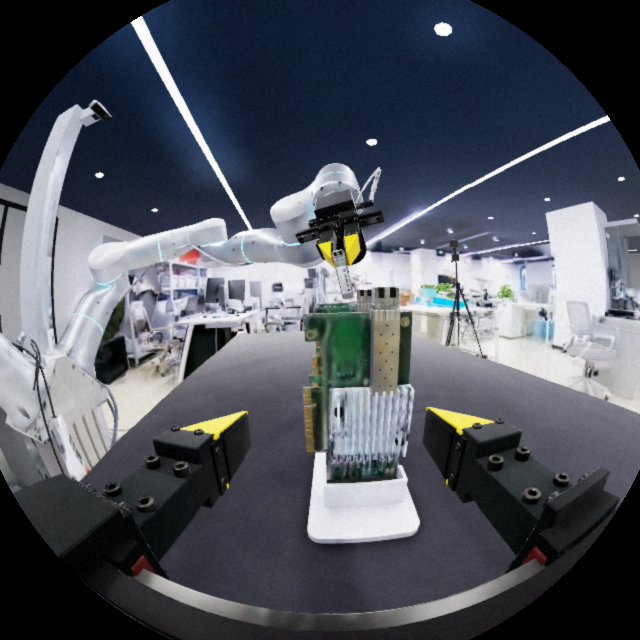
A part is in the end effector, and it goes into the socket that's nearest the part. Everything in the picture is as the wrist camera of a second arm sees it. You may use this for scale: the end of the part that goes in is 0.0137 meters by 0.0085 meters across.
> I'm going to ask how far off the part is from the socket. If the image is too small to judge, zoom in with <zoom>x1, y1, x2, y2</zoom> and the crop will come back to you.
<zoom>310, 230, 410, 330</zoom>
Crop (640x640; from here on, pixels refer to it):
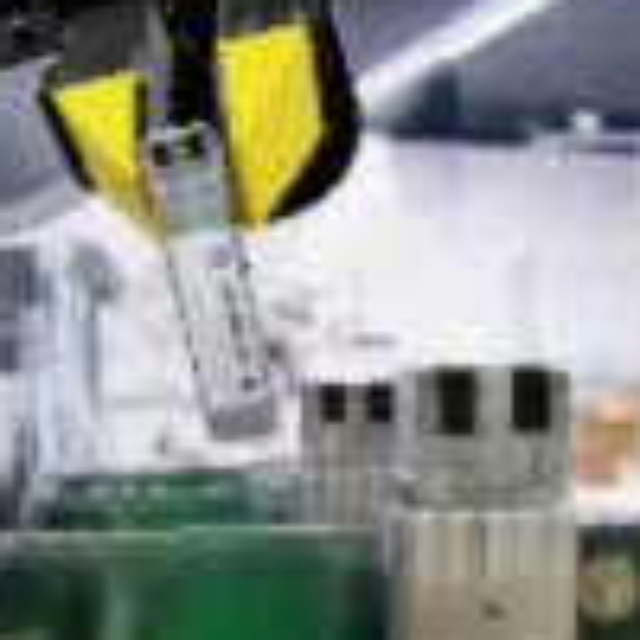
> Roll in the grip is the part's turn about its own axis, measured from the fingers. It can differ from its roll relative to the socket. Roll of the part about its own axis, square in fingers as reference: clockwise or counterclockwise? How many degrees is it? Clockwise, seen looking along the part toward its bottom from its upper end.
Can't tell exactly from this view: somewhere between 18° clockwise and 22° counterclockwise. A closer look or another angle would help.
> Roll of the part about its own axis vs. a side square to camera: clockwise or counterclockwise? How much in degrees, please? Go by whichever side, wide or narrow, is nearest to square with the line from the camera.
Unclear from this view: somewhere between 21° clockwise and 19° counterclockwise. A closer look or another angle would help.
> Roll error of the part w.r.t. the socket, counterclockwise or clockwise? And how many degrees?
Unclear from this view: probably between 33° clockwise and 7° counterclockwise. I'd look again from closer, or from another side.
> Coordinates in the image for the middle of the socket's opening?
(290, 455)
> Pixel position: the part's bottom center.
(248, 436)
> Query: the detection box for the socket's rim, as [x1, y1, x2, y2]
[250, 454, 331, 457]
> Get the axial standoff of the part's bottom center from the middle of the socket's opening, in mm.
3.7
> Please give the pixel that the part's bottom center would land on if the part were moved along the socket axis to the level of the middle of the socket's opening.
(249, 457)
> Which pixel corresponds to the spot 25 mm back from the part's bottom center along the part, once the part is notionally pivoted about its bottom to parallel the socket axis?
(244, 300)
